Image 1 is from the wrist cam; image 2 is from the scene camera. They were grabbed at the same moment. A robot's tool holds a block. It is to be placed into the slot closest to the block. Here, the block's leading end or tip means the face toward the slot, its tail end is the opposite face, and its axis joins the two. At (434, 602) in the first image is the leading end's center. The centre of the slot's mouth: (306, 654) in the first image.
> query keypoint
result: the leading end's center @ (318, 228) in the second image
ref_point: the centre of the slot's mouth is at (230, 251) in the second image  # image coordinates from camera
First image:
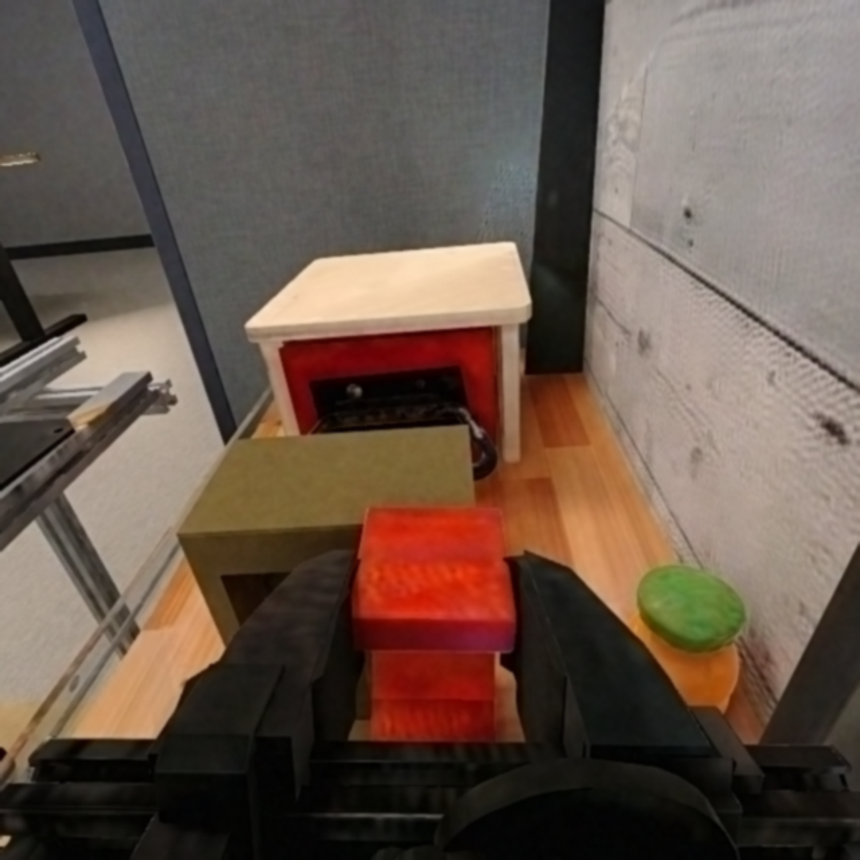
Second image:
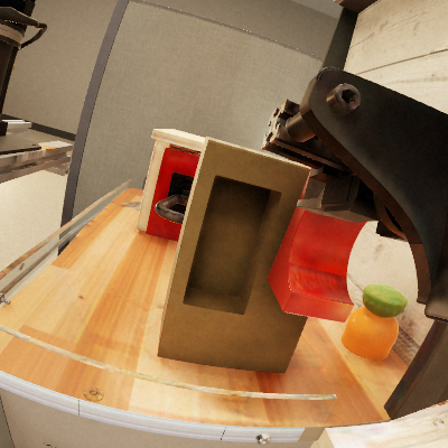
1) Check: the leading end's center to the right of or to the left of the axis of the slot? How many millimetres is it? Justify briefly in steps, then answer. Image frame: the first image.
Leading end at (434, 602), slot at (306, 654)
Gap along the axis ≈ 1.1 mm
Pushed straight in, it lands at (434, 598)
Its miss has a component of 118.5 px right
Scale that way ≈ 3.91 px/mm
Offset = 118.5 / 3.91 = 30.3 mm
Answer: 30.3 mm right

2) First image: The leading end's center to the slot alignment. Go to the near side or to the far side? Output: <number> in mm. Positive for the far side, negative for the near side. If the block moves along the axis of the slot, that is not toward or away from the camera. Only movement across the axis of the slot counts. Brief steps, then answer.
The first image: leading end at (434, 602), slot at (306, 654)
The second image: leading end at (318, 228), slot at (230, 251)
Let g be the gap along the axis, d the offset away from the first image's camera, and s the offset to the right in the first image
s ≈ 30.3 mm
In the first image it looks -16.8 mm out along the axis: 0.82 g + 0.57 d - 0.07 s = -16.8
In the second image it looks 40.9 mm across the axis (right is positive): -0.69 d + 0.73 s = 40.9
Solving: g = 1.0 mm, d = -27.2 mm
Answer: +27.2

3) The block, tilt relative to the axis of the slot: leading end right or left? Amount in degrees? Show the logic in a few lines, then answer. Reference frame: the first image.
Leading end at (434, 602)
30 mm back along its center line: (432, 724)
If it were straight, that would be at (432, 723)
The difference has a component of 0.3 px right
At about 5.09 px/mm, that's 0.3 / 5.09 = 0.1 mm
Its tail end leans asin(0.1 / 30) = 0° that way
Answer: 0 deg

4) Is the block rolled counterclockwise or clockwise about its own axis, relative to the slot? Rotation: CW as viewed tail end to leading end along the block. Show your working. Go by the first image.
Across its leading end, its midline runs from (375, 601) to (492, 602)
Matched to the slot, that would run from (375, 604) to (493, 599)
So it's rolled about 4° clockwise
Answer: clockwise

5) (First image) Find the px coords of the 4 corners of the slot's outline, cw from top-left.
(219, 575), (340, 569), (376, 719), (278, 722)

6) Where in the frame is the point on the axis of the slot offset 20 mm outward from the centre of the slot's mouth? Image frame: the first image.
(287, 729)

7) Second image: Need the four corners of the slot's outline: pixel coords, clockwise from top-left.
(215, 174), (282, 192), (244, 315), (182, 303)

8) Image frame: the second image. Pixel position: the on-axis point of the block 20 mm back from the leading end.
(336, 242)

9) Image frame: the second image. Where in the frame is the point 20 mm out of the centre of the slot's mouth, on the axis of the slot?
(235, 270)

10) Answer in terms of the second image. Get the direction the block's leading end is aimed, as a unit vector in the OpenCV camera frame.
[-0.22, -0.15, 0.96]

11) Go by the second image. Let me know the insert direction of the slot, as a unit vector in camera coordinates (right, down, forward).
[-0.22, -0.14, 0.96]

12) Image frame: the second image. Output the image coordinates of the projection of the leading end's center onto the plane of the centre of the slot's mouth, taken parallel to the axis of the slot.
(318, 227)
